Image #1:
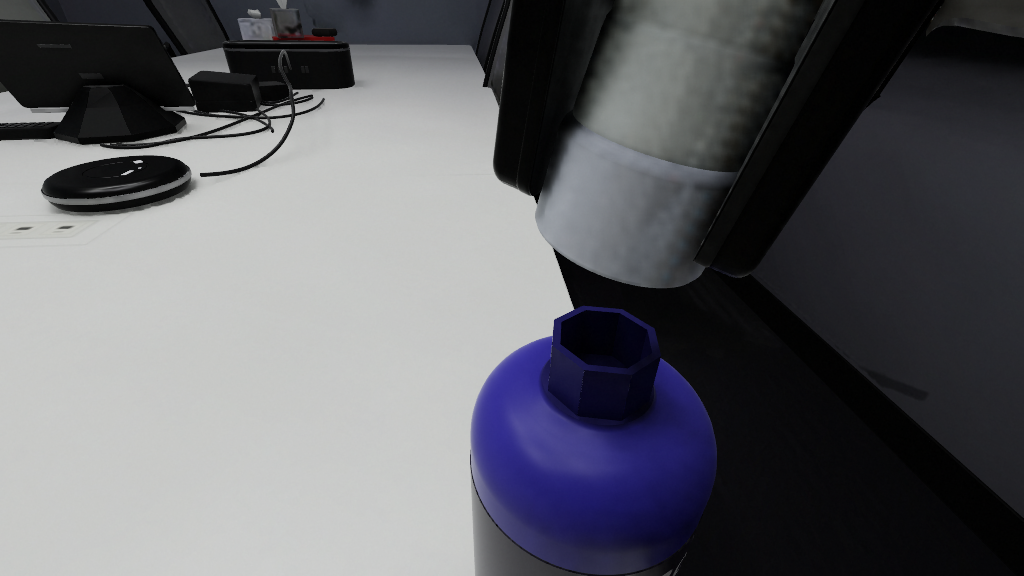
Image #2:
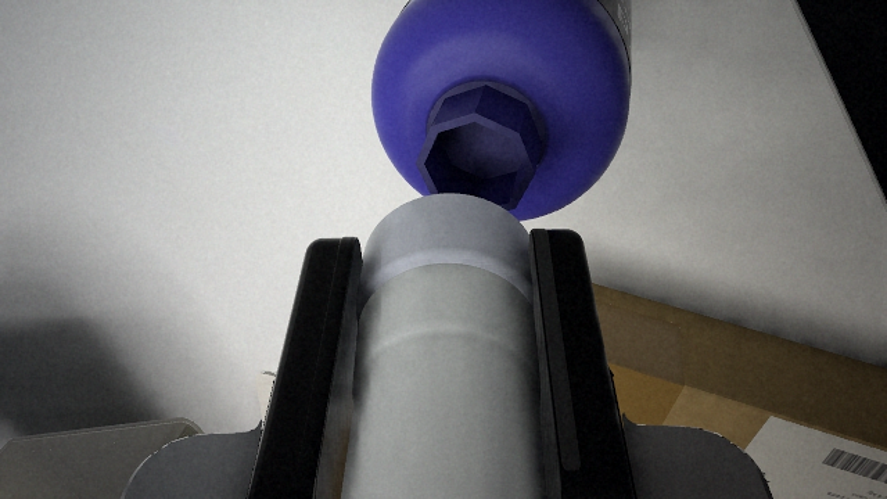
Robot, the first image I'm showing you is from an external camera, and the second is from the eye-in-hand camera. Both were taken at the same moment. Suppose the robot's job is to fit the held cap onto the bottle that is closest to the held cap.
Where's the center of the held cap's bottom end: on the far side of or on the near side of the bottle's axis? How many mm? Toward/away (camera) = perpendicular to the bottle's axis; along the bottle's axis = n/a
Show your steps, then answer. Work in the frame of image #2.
Image #2: leading end at (450, 267), bottle at (474, 169)
Image #1: leading end at (617, 238), bottle at (604, 337)
Let g be the gap along the axis, d the offset away from image #2's camera, and s the offset to the right in image #2
s ≈ 1.4 mm
In image #2 it looks 14.4 mm out along the axis: 0.52 g + 0.85 d - 0.01 s = 14.4
In image #1 it looks 14.5 mm out along the axis: 0.79 g - 0.53 d - 0.3 s = 14.5
Solving: g = 21.5 mm, d = 3.8 mm
=> 3.8 mm to the far side
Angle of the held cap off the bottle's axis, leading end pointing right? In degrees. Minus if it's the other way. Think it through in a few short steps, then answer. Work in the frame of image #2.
Leading end at (450, 267)
30 mm back along its center line: (445, 427)
If it were straight, that would be at (394, 433)
The difference has a component of 46.0 px right
At about 9.19 px/mm, that's 46.0 / 9.19 = 5.0 mm
Its rear end leans asin(5.0 / 30) = 10° that way, so its leading end points left
=> -10
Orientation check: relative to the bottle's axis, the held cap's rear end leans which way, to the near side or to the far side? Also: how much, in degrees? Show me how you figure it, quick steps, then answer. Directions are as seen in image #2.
Leading end at (450, 267)
30 mm back along its center line: (445, 427)
If it were straight, that would be at (394, 433)
The difference has a component of 18.0 px to the near side
At about 5.7 px/mm, that's 18.0 / 5.7 = 3.2 mm
Its rear end leans asin(3.2 / 30) = 6° that way, so its leading end points to the far side
=> 6° to the near side
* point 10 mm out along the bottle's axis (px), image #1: (612, 290)
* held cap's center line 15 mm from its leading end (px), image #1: (658, 136)
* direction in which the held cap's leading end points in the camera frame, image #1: [-0.21, 0.80, 0.56]
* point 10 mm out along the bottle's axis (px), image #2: (462, 201)
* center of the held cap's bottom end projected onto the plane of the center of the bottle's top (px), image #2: (476, 190)
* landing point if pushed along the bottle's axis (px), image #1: (598, 350)
